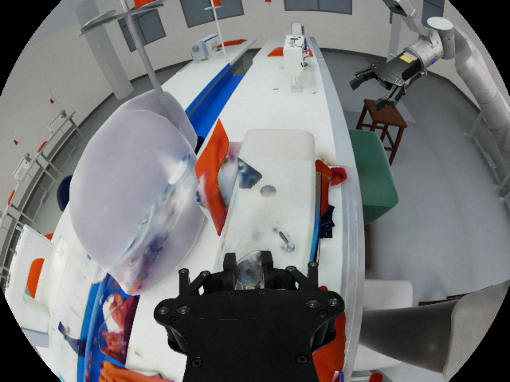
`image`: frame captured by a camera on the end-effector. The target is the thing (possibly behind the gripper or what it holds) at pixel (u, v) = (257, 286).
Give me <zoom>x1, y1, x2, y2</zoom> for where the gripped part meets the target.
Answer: <zoom>180, 230, 280, 330</zoom>
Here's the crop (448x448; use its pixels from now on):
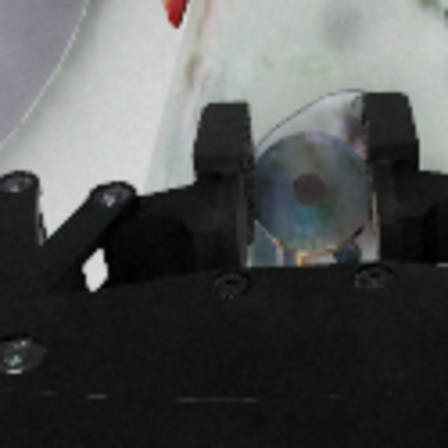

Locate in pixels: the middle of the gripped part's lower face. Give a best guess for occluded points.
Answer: [312, 199]

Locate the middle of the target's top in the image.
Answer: [346, 253]

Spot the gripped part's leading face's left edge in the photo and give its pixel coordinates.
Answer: [252, 198]

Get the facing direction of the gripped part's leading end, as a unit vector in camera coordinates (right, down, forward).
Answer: [0.02, 0.55, 0.84]

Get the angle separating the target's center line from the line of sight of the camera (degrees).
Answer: 9

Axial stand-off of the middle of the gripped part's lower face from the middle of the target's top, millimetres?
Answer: Can't tell exactly when looking along the axis: about 9 to 27 mm. A look from the side would settle it.

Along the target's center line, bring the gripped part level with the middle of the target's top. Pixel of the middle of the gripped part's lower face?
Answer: [333, 216]

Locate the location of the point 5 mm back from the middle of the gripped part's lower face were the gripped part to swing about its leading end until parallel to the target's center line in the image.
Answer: [307, 194]

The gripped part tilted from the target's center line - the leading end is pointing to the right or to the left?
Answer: Left

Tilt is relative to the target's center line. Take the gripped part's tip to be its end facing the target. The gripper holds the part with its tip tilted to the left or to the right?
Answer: The tip is tilted to the left.

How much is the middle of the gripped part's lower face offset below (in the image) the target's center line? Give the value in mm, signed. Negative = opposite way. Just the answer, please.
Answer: -7.9

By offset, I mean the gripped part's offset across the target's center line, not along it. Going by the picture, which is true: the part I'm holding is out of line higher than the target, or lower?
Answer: higher

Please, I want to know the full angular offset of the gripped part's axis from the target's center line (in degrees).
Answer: 8
